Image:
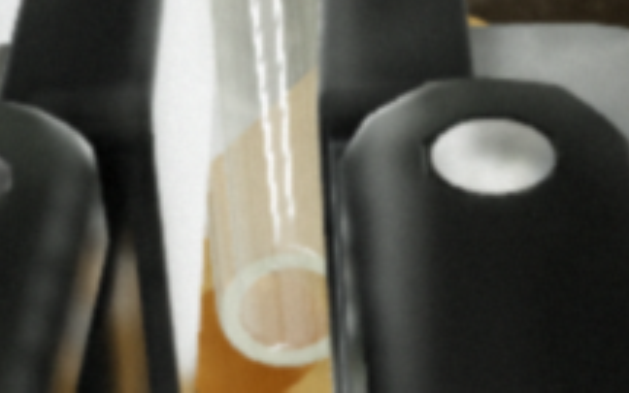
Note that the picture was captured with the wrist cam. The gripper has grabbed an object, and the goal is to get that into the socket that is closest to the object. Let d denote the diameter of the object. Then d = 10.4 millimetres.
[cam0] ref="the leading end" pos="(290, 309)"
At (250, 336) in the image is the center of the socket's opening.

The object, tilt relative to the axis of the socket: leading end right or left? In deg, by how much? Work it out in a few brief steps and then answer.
Leading end at (290, 309)
20 mm back along its center line: (274, 105)
If it were straight, that would be at (248, 108)
The difference has a component of 25.9 px right
At about 15.39 px/mm, that's 25.9 / 15.39 = 1.7 mm
Its back end leans asin(1.7 / 20) = 5° that way, so its leading end points left
So: left, 5°

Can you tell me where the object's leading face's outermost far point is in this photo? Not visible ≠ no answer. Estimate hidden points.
(278, 255)

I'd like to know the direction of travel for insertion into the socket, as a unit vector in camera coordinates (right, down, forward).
[0.12, 0.81, 0.57]

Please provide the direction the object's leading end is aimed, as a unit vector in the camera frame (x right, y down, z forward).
[0.03, 0.82, 0.57]

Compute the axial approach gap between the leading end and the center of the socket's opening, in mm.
2.2 mm

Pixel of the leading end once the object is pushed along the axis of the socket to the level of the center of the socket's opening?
(295, 329)

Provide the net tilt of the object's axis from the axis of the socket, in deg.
5°
